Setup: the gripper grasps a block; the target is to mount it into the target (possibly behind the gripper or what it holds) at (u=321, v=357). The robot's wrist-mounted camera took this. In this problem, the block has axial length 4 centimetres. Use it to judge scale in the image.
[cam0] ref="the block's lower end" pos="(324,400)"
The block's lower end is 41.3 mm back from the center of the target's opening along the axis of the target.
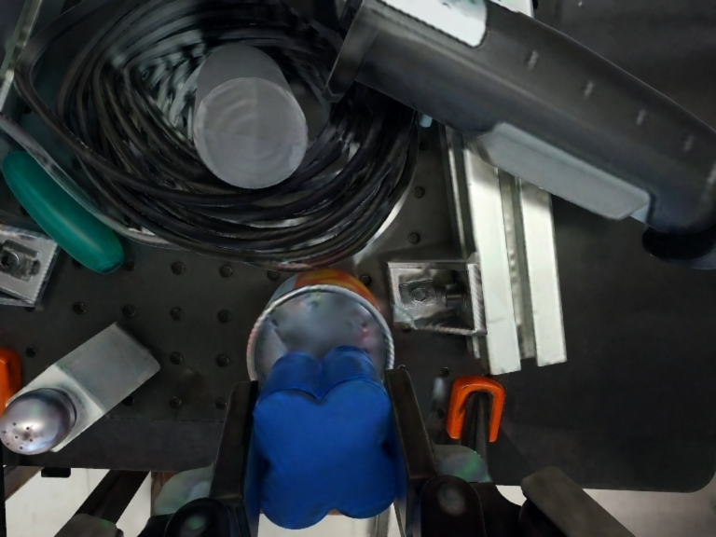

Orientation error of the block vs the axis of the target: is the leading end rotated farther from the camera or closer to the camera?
farther
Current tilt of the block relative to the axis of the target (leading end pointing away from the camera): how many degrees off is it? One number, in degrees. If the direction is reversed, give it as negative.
6
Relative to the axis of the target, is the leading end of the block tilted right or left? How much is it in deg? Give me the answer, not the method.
0°
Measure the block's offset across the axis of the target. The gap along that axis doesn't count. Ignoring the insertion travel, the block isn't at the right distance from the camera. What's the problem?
It's too far from the camera.
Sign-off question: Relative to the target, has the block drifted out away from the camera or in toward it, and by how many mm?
Out away from the camera, 0.7 mm
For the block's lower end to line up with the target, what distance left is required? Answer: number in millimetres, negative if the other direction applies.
1.4
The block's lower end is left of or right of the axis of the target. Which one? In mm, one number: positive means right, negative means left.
1.4
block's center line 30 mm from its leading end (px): (325,438)
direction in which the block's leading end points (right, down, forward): [-0.08, -0.05, 1.00]
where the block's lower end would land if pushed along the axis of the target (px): (324,358)
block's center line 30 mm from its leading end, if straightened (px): (325,449)
